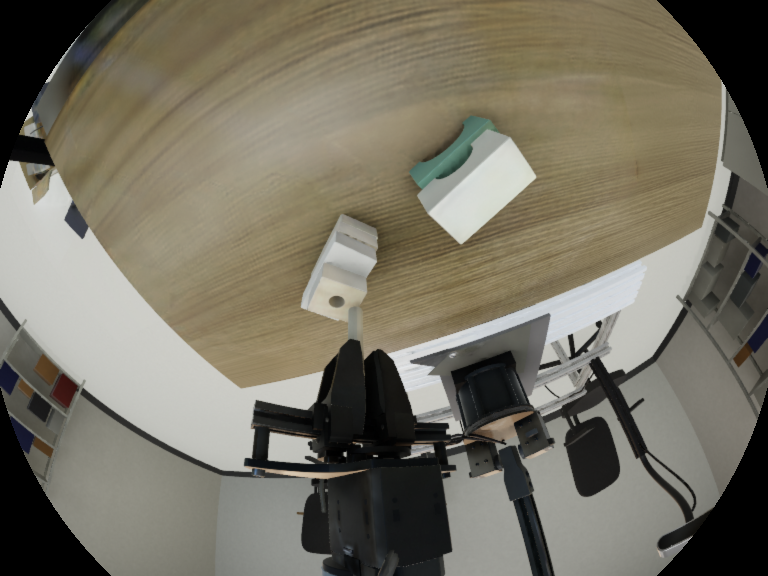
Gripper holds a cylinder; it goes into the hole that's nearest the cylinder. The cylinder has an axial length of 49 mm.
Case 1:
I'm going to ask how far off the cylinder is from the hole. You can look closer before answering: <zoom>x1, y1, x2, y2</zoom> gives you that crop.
<zoom>310, 270, 410, 370</zoom>
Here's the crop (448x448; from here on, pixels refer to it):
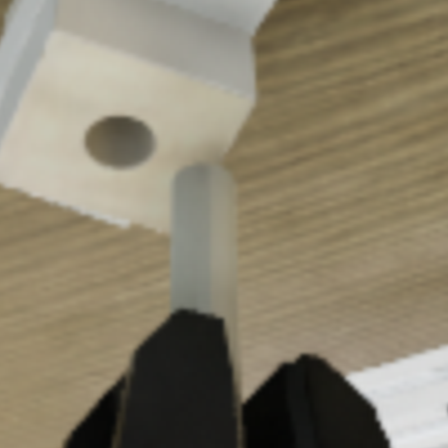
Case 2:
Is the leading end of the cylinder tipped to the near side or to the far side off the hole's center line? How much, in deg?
Near side, 7 deg
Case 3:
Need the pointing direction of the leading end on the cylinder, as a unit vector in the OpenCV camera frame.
[-0.07, -0.72, 0.69]
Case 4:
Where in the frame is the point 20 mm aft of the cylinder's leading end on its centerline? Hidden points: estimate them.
(204, 304)
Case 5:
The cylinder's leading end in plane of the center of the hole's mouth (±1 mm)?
No
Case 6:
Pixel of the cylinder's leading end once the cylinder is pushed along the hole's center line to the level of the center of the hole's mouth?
(202, 163)
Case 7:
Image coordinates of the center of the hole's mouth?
(120, 143)
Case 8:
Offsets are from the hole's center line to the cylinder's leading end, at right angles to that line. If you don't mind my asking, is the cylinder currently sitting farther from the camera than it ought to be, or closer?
farther
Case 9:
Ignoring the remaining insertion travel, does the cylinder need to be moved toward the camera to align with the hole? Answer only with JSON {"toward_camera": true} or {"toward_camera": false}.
{"toward_camera": true}
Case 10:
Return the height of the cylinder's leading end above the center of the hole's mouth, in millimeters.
4 mm
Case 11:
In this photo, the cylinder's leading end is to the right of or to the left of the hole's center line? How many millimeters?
Right, 12 mm
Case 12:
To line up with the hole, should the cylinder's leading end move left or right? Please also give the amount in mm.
Left, 12 mm
